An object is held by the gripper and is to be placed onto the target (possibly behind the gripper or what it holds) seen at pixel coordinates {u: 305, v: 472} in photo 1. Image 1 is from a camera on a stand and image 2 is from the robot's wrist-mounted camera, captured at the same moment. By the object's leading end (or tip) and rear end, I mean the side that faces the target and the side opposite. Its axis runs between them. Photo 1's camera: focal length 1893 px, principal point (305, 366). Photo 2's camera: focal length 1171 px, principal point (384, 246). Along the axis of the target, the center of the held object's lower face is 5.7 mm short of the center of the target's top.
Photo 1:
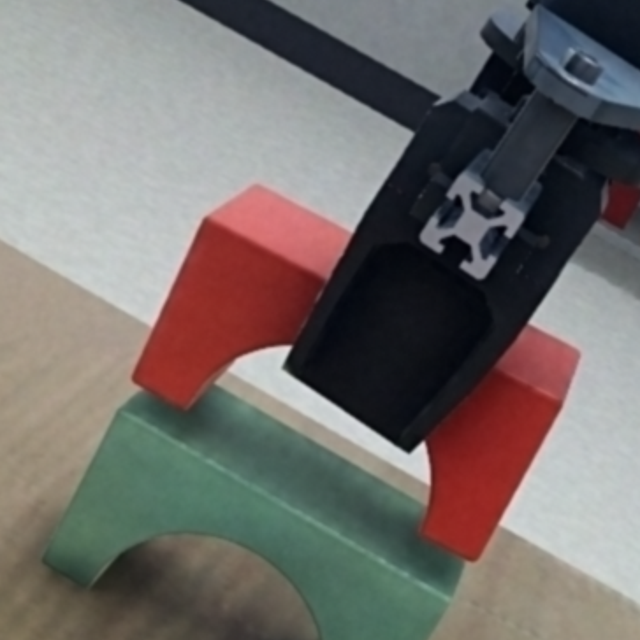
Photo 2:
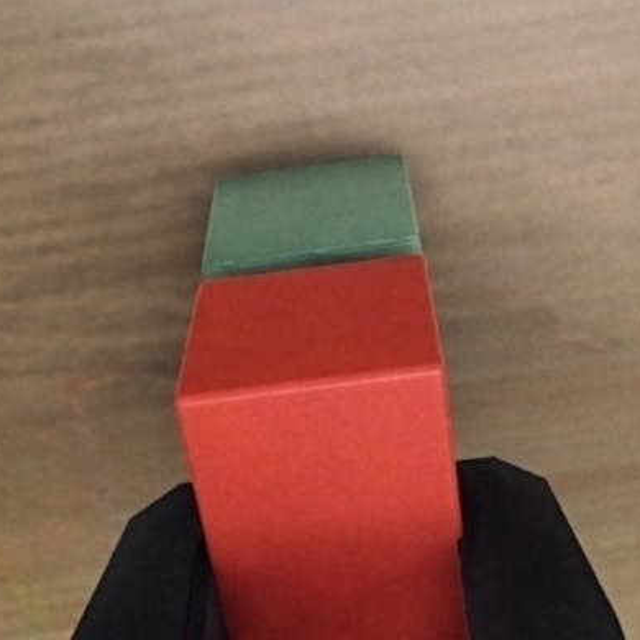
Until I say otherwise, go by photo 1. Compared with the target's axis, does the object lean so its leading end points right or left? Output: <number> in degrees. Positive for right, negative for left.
2
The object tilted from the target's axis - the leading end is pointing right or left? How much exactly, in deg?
2° right
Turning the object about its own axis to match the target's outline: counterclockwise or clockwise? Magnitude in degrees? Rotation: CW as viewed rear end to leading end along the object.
0°
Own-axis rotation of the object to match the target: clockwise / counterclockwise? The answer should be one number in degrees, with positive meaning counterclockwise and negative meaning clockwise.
0
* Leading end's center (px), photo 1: (321, 444)
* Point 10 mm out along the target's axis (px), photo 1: (333, 422)
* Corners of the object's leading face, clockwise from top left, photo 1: (127, 382), (183, 334), (501, 501), (475, 566)
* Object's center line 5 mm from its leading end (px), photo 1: (334, 418)
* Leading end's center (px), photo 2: (341, 453)
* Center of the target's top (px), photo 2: (340, 429)
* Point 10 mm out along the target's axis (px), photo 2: (342, 472)
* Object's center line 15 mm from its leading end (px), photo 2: (342, 519)
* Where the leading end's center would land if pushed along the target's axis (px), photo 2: (340, 429)
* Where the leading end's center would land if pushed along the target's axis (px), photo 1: (305, 473)
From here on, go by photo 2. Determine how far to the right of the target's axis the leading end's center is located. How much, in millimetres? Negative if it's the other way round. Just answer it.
0
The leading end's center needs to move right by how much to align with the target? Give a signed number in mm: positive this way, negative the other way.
0
